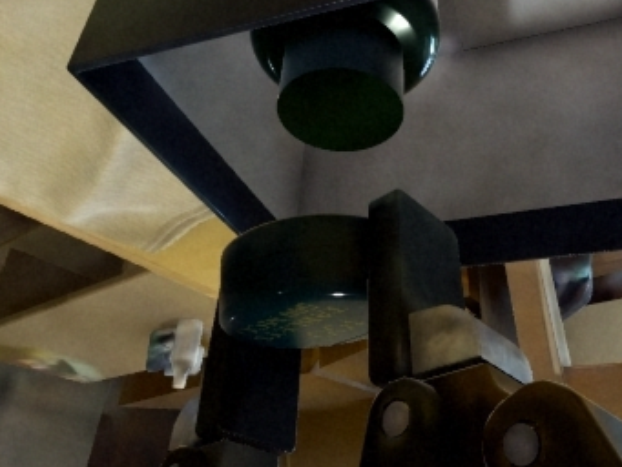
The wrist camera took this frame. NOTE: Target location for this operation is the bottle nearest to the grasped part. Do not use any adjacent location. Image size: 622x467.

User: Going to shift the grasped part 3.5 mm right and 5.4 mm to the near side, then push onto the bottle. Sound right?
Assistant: No. Swing the grasped part's back end 9° left and 4° to the near side, pivoting on its leading end. Then make that move, and slide it straight on.
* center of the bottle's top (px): (340, 113)
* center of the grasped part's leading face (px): (314, 253)
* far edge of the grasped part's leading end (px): (312, 284)
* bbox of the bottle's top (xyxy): [276, 68, 403, 151]
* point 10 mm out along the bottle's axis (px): (338, 146)
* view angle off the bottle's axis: 50°
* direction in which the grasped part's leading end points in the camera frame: [-0.11, -0.86, 0.49]
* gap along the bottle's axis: 35.1 mm
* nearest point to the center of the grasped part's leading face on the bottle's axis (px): (331, 242)
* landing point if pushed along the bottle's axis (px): (325, 126)
